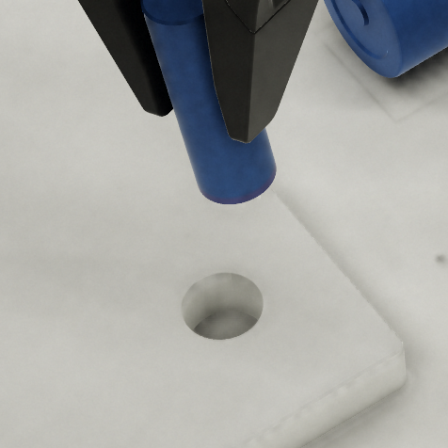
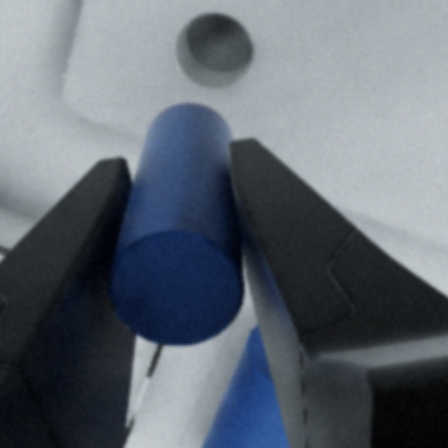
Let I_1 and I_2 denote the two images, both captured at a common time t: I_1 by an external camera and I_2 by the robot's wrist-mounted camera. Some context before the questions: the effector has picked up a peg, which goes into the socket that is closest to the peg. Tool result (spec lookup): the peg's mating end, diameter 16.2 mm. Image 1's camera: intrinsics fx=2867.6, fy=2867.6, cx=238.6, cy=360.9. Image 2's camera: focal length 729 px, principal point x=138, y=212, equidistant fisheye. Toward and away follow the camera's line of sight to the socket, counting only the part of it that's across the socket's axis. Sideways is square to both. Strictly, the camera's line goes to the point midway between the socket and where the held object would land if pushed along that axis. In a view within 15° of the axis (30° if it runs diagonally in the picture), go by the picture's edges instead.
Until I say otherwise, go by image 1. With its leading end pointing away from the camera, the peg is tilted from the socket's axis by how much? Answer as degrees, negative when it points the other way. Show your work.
If it were straight, the peg would be seen about 38° from end-on
It's seen about 45° from end-on
Its back end leans 45 - 38 = 7° away from the camera, so its leading end points towards the camera
Final answer: -7
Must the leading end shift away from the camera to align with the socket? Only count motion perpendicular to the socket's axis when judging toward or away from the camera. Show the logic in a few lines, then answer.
Image 1: leading end at x=237, y=176, socket at x=222, y=305
Image 2: leading end at x=189, y=144, socket at x=214, y=51
Let g be the gap along the axis, d the offset away from image 1's camera, and s the offset to the right in image 1
s ≈ 7.0 mm
In image 1 it looks 24.7 mm out along the axis: 0.59 g + 0.81 d - 0.01 s = 24.7
In image 2 it looks 4.7 mm across the axis (right is positive): 0.97 d - 0.22 s = 4.7
Solving: g = 33.2 mm, d = 6.4 mm
Final answer: no
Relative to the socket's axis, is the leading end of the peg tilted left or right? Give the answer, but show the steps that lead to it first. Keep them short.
Leading end at x=237, y=176
30 mm back along its center line: x=203, y=69
If it were straight, that would be at x=222, y=78
The difference has a component of 17.2 px left
At about 5.28 px/mm, that's 17.2 / 5.28 = 3.3 mm
Its back end leans asin(3.3 / 30) = 6° that way, so its leading end points right
Final answer: right
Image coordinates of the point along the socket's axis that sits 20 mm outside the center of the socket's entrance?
x=212, y=247
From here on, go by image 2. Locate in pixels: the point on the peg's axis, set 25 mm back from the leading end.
x=186, y=202
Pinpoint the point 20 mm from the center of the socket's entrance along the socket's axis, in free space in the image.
x=200, y=74
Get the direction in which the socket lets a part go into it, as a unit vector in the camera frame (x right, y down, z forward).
[0.23, -0.43, 0.87]
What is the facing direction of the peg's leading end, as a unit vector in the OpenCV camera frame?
[0.08, -0.43, 0.90]
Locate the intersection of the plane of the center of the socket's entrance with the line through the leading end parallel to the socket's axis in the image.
x=214, y=93
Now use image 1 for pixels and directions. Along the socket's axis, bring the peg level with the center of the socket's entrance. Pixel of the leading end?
x=251, y=275
